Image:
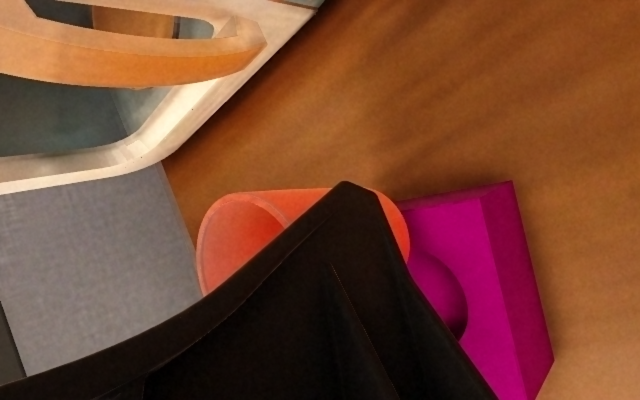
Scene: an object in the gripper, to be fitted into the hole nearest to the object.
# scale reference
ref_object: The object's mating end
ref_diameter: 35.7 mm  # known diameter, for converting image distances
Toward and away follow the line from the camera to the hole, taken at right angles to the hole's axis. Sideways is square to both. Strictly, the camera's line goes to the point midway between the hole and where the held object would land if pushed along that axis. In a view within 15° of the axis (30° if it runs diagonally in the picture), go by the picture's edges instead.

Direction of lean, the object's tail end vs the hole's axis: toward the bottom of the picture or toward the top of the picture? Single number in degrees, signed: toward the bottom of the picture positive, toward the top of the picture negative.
-2

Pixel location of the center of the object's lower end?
(368, 236)

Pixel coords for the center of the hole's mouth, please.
(413, 300)

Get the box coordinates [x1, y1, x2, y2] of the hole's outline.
[367, 247, 468, 353]

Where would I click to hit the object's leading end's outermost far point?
(337, 257)

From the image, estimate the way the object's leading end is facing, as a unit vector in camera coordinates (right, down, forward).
[0.64, -0.16, 0.75]

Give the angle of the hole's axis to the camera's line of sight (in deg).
37°

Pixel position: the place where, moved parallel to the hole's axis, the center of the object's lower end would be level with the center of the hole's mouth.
(379, 231)
